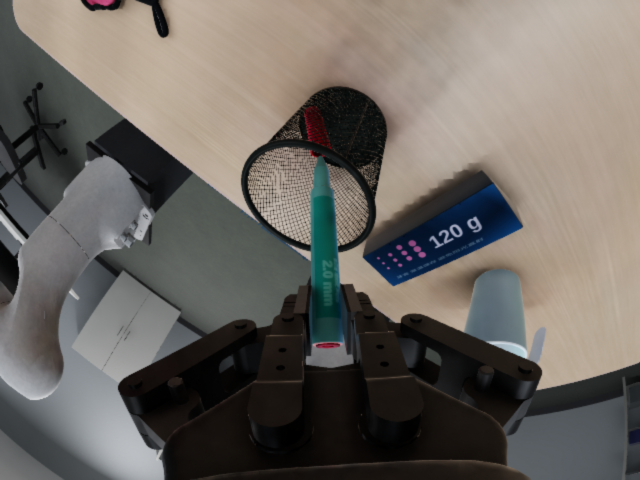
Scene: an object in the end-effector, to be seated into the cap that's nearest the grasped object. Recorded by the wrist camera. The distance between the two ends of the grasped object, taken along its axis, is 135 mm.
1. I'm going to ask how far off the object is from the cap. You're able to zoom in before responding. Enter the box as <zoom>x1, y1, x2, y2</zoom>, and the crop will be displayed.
<zoom>280, 110, 380, 210</zoom>
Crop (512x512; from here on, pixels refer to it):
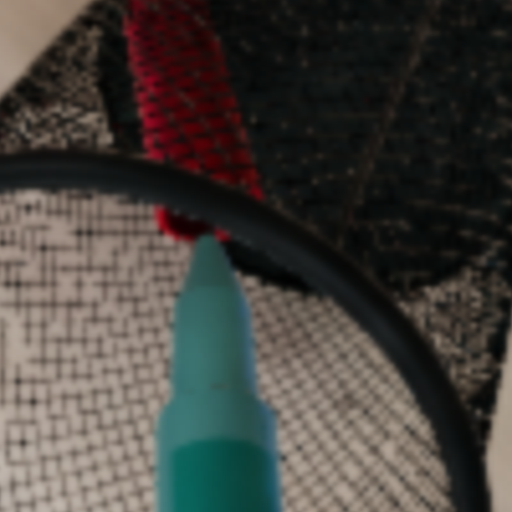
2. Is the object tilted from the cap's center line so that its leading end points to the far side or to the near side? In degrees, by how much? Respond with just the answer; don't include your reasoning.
13° to the far side
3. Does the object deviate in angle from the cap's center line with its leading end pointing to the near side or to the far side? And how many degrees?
13° to the far side
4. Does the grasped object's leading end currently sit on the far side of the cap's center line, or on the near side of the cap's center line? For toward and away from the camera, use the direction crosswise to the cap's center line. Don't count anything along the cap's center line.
Near side
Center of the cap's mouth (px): (210, 212)
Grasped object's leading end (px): (208, 239)
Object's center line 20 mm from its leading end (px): (212, 339)
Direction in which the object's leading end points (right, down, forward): [-0.03, -0.86, 0.50]
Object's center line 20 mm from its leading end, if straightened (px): (233, 355)
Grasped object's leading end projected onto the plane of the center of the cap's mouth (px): (199, 197)
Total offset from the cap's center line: 4.4 mm
